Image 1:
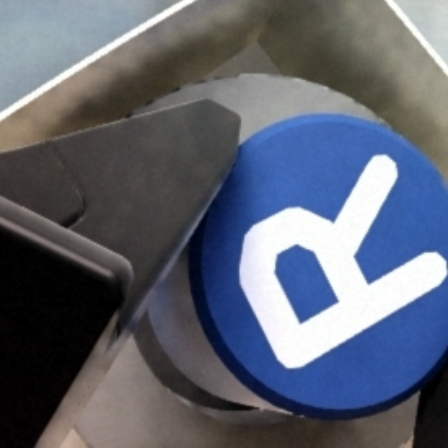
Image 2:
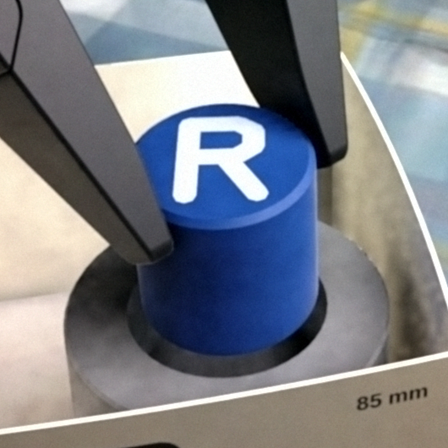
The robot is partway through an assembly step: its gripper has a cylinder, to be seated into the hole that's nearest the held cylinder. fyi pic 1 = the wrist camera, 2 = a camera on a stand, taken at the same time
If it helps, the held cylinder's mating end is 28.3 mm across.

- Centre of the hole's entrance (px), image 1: x=260, y=284
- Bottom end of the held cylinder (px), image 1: x=262, y=279
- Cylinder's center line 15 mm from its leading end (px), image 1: x=296, y=271
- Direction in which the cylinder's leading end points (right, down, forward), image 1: [-0.33, 0.26, 0.91]
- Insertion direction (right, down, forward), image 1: [-0.25, 0.24, 0.94]
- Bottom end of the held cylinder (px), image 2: x=230, y=291
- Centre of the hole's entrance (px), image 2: x=227, y=304
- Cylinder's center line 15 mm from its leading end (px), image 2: x=225, y=224
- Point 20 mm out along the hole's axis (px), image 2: x=223, y=207
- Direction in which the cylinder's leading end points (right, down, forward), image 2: [0.01, 0.82, 0.57]
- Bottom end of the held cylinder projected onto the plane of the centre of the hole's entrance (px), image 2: x=230, y=304
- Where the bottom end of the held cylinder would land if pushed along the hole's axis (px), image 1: x=258, y=280
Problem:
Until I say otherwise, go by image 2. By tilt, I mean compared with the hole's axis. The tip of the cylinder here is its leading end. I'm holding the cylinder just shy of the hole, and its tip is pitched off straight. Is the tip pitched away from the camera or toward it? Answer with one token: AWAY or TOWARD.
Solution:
AWAY
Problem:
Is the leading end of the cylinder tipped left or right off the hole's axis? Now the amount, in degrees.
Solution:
1 deg right
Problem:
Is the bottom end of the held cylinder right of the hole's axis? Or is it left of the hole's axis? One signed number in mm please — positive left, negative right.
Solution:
-0.5
